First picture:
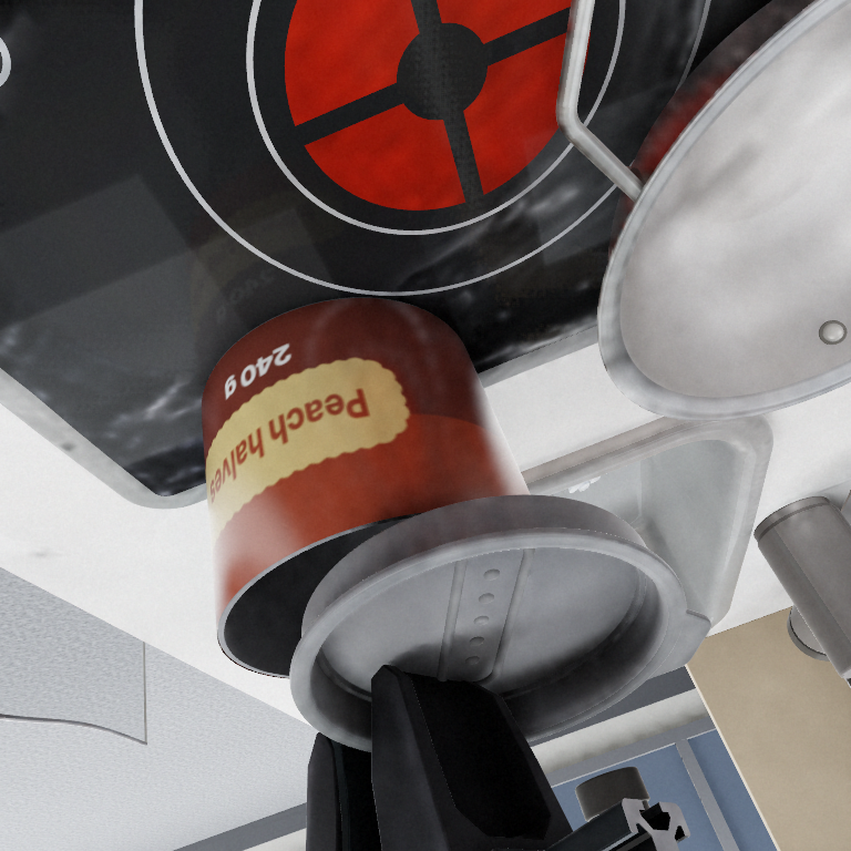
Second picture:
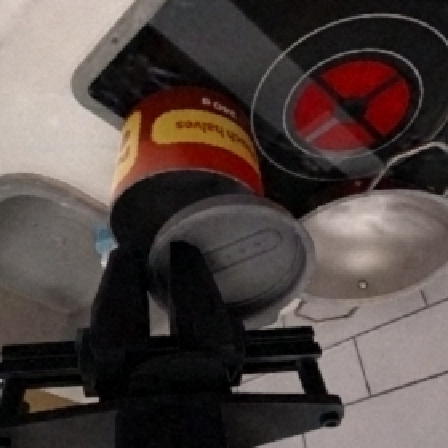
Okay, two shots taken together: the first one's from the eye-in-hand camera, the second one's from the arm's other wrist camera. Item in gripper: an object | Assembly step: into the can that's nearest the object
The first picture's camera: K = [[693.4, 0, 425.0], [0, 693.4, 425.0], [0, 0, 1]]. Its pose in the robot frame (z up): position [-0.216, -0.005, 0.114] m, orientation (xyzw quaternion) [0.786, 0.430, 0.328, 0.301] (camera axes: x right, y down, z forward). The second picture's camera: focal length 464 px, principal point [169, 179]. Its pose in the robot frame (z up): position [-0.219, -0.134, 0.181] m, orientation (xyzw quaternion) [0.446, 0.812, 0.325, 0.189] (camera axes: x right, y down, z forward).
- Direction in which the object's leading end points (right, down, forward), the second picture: [-0.08, -0.56, 0.82]
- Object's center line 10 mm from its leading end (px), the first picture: [492, 664]
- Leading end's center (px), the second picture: [226, 254]
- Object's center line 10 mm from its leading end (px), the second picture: [230, 272]
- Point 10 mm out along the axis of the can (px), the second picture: [187, 245]
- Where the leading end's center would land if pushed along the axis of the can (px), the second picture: [224, 236]
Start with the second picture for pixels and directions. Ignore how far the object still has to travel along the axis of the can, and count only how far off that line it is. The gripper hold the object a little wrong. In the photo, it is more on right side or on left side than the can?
Right side
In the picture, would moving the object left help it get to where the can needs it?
Yes
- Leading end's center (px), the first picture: [479, 612]
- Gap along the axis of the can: 0.009 m
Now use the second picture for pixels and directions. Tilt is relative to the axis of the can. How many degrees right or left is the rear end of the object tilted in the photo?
6° right.
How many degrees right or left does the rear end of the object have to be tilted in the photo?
6° left.
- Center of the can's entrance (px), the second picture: [187, 226]
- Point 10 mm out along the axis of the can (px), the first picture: [406, 656]
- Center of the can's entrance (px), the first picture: [393, 607]
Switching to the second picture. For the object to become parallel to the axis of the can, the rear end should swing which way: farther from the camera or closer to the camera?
Farther
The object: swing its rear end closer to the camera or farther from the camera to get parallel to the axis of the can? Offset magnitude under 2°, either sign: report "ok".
Farther
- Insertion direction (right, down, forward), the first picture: [-0.26, -0.75, 0.60]
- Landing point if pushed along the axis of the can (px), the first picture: [464, 566]
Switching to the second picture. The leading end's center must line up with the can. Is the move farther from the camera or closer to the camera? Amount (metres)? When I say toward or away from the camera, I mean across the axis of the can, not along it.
0.008 m closer
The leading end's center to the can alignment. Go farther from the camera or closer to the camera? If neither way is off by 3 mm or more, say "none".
Closer
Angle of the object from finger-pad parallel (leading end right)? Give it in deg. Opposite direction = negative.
0
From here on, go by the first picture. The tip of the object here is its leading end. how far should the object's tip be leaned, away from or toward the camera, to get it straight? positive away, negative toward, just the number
-10°
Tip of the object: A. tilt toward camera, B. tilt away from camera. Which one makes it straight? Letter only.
A
